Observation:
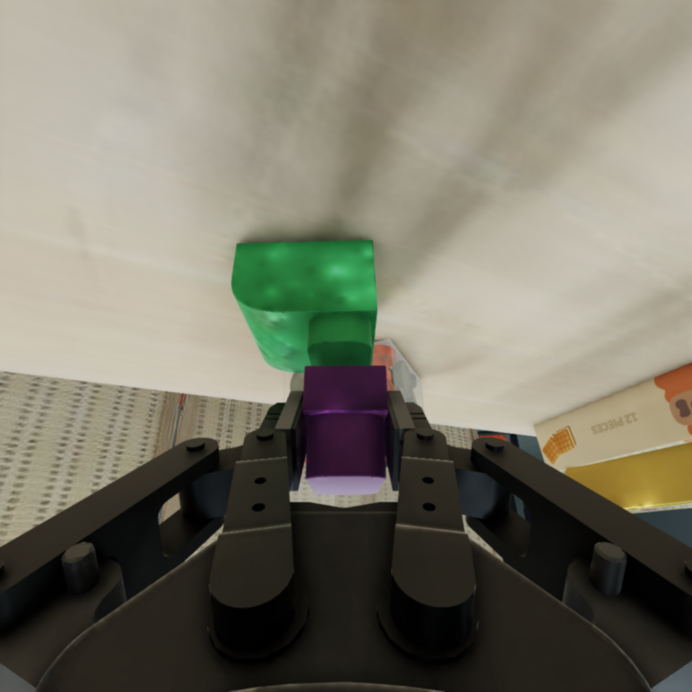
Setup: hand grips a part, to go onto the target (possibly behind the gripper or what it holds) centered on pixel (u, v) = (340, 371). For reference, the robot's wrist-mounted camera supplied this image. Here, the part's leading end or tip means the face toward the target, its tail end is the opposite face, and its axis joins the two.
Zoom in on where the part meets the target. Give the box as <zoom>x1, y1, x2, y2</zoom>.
<zoom>220, 260, 460, 500</zoom>
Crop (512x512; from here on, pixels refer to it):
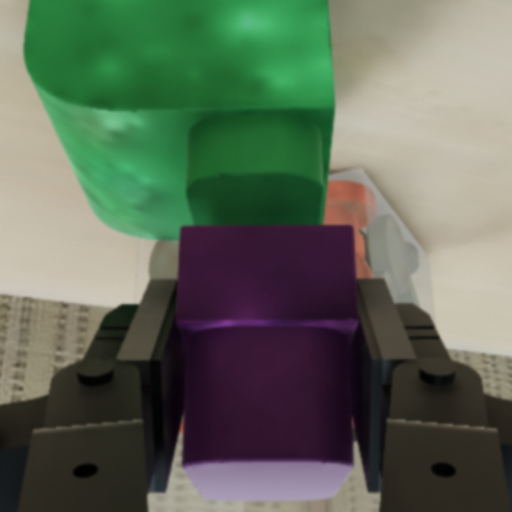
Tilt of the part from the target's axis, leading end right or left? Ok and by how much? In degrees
Right, 1 degree
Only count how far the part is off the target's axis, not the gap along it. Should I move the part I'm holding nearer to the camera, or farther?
I should move it farther.
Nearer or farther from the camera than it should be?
nearer
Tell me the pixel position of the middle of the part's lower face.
[267, 285]
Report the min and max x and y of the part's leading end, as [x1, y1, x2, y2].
[179, 224, 354, 329]
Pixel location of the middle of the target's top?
[257, 238]
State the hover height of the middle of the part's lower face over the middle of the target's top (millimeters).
12.1 mm
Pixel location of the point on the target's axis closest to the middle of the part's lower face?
[258, 290]
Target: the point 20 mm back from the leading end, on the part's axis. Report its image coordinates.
[267, 381]
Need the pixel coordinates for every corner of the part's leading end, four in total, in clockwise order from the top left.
[179, 224], [354, 224], [330, 328], [204, 329]
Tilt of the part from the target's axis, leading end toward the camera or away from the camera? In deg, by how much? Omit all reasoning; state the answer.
Toward, 1 degree
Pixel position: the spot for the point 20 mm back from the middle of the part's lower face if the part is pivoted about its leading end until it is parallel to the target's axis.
[268, 381]
